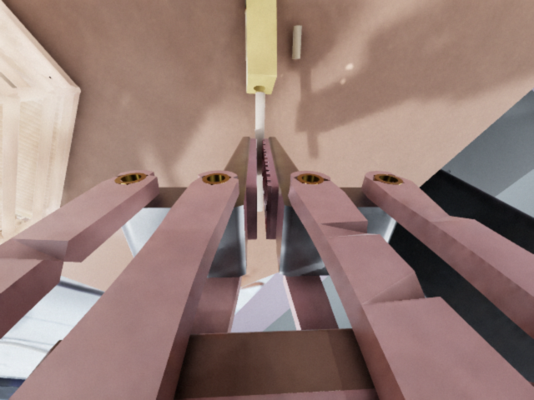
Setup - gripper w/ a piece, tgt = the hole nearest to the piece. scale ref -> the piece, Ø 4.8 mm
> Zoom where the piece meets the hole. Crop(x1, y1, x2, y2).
crop(200, 70, 300, 170)
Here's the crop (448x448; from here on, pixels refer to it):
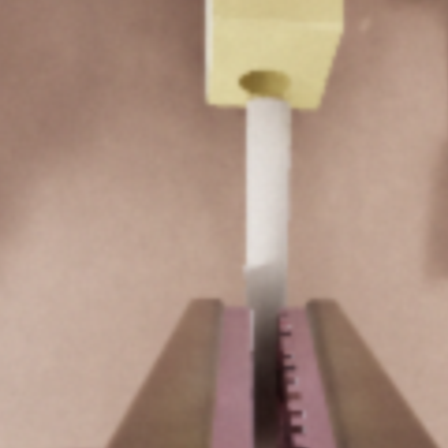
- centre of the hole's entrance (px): (265, 82)
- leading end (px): (268, 103)
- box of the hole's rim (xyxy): [238, 69, 291, 95]
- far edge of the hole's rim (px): (265, 95)
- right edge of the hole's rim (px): (292, 83)
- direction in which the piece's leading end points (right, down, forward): [0.02, -0.96, -0.29]
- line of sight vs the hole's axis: 65 deg
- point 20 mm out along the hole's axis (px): (267, 271)

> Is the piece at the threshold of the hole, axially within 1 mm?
yes
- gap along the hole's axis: 0.9 mm
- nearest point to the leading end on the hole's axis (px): (265, 91)
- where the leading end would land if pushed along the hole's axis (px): (268, 95)

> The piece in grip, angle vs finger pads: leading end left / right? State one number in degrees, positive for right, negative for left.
1

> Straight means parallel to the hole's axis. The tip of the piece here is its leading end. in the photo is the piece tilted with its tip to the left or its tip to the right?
right

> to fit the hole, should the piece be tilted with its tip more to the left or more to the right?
left

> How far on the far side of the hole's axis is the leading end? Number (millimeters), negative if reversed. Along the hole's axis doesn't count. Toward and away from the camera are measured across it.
2.8

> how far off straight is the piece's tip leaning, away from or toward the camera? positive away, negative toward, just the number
-13°

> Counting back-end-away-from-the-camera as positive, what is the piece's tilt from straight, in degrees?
13 degrees
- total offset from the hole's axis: 2.9 mm
